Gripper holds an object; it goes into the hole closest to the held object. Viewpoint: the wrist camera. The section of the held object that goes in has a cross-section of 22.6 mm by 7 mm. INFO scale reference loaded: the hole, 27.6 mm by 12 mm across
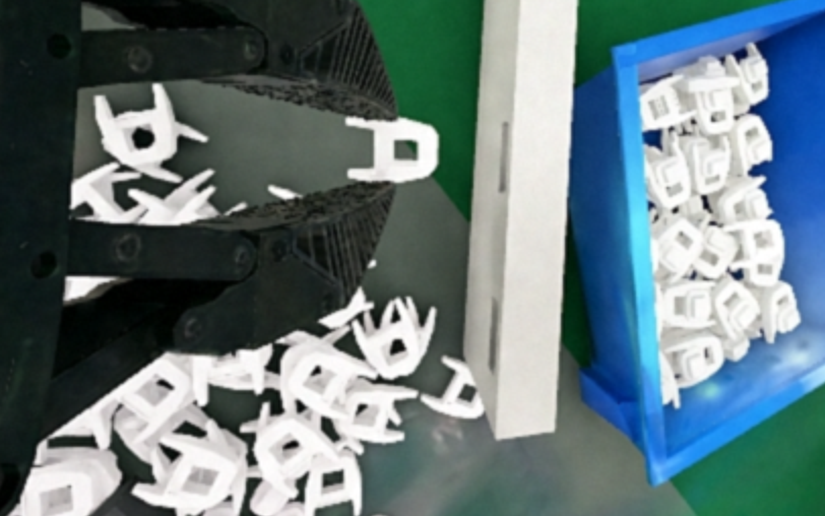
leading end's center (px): (436, 151)
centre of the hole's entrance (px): (503, 158)
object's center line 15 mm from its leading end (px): (392, 149)
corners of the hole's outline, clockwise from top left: (502, 122), (509, 122), (504, 195), (498, 192)
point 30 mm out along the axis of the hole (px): (422, 155)

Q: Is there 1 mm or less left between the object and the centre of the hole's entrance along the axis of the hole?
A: no
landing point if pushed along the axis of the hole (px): (510, 154)

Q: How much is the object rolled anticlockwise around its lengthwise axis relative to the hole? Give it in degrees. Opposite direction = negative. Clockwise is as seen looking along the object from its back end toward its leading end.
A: -15.6

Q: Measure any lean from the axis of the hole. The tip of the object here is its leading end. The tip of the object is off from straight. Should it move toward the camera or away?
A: away

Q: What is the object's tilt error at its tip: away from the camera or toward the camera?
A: The tip is off by 13.2° toward the camera.

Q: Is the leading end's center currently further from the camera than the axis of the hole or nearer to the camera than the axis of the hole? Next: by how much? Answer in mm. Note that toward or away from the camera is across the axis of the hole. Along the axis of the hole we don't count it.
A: Unclear from this view: somewhere between 20.0 mm nearer and 4.0 mm nearer. A closer look or another angle would help.

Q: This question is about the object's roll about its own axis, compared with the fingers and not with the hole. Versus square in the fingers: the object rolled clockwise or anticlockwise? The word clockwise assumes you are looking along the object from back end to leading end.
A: clockwise
